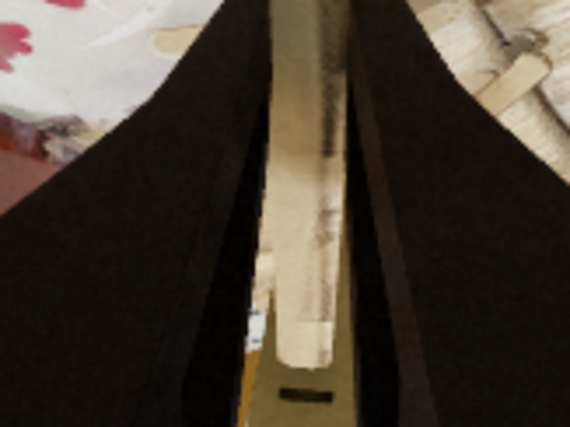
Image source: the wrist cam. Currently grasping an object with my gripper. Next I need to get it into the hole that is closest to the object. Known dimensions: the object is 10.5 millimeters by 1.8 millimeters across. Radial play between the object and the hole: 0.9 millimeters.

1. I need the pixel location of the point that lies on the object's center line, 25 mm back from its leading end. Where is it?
(305, 320)
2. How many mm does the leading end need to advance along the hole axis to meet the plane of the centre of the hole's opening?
20.8 mm
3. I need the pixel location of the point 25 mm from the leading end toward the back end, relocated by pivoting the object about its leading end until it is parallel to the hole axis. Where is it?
(302, 303)
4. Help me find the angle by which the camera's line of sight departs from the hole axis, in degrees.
28 deg
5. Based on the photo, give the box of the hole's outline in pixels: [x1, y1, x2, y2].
[276, 387, 334, 404]
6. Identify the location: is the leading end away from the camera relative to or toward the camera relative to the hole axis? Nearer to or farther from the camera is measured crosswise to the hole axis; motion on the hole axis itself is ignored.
Toward
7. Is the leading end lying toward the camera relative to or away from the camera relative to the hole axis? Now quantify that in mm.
Toward, 2.9 mm
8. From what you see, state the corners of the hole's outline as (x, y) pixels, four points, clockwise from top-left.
(278, 387), (334, 391), (333, 404), (276, 399)
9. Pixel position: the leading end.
(304, 364)
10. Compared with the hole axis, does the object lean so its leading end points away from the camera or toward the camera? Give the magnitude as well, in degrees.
Away, 9 deg
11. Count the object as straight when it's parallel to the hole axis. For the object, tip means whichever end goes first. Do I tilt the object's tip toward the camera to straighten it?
Yes.
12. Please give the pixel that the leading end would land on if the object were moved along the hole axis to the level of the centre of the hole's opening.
(305, 406)
